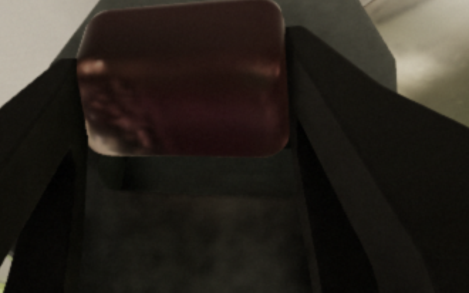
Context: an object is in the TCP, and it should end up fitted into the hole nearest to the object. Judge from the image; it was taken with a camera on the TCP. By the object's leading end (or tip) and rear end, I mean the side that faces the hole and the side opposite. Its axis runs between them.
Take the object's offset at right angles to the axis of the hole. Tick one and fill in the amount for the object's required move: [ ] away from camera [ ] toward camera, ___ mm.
Toward camera, 2.1 mm
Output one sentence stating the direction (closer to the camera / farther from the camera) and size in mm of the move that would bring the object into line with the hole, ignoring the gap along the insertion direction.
Move it 2.1 mm closer to the camera.
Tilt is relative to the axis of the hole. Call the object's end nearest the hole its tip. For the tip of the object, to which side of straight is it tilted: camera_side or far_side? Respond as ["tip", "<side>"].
["tip", "camera_side"]
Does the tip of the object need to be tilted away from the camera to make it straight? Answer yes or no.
yes
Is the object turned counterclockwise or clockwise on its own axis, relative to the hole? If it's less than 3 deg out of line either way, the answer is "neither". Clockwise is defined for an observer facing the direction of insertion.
neither
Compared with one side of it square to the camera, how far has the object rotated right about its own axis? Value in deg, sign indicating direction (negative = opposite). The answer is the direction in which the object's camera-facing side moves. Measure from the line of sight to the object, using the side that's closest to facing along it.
-21
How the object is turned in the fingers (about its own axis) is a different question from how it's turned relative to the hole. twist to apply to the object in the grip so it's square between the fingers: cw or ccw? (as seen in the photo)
ccw
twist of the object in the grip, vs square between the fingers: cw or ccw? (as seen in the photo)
cw
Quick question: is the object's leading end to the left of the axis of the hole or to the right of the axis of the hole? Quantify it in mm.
0.4 mm left
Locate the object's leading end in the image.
(190, 128)
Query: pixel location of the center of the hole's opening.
(201, 150)
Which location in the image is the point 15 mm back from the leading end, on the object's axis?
(171, 62)
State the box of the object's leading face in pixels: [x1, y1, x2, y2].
[90, 93, 290, 164]
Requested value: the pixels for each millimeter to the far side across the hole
5.3
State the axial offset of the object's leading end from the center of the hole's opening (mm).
3.8
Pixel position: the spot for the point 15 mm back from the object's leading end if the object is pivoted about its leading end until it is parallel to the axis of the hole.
(171, 74)
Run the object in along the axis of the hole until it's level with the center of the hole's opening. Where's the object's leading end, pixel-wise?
(195, 140)
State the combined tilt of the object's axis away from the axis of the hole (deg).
9
